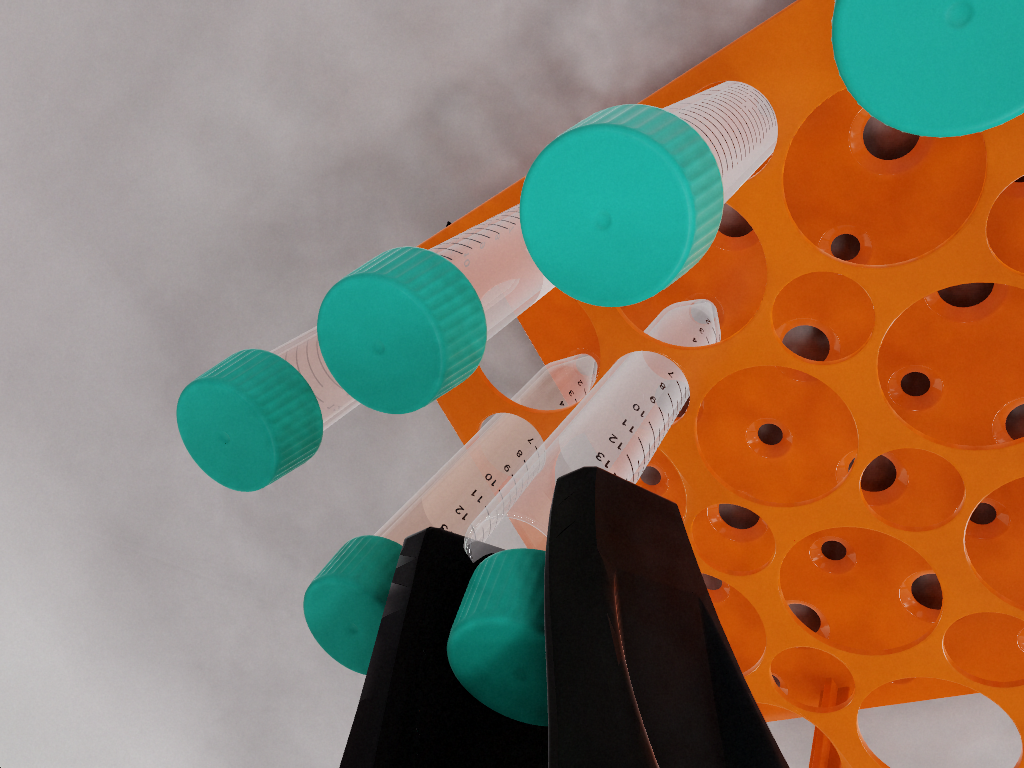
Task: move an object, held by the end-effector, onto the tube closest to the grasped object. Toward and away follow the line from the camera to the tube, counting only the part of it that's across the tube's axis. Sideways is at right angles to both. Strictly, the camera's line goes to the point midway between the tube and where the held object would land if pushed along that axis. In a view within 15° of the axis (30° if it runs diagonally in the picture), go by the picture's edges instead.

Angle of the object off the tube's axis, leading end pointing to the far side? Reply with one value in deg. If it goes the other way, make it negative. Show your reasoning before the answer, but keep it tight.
Leading end at (546, 607)
10 mm back along its center line: (522, 667)
If it were straight, that would be at (515, 657)
The difference has a component of 4.7 px to the far side
At about 5.51 px/mm, that's 4.7 / 5.51 = 0.9 mm
Its back end leans asin(0.9 / 10) = 5° that way, so its leading end points to the near side
Final answer: -5

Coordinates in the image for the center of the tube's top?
(516, 562)

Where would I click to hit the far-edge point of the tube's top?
(493, 598)

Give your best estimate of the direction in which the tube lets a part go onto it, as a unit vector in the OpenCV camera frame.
[0.42, -0.39, 0.82]

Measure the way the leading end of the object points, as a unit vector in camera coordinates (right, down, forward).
[0.32, -0.53, 0.78]

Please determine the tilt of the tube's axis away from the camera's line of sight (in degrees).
44°

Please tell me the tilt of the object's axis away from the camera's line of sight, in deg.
51°

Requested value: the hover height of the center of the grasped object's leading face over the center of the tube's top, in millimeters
3.9 mm

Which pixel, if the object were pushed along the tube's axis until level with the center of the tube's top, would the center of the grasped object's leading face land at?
(557, 589)

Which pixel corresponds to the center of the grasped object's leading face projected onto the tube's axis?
(504, 579)

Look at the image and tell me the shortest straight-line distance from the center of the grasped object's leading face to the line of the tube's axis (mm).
6.7 mm
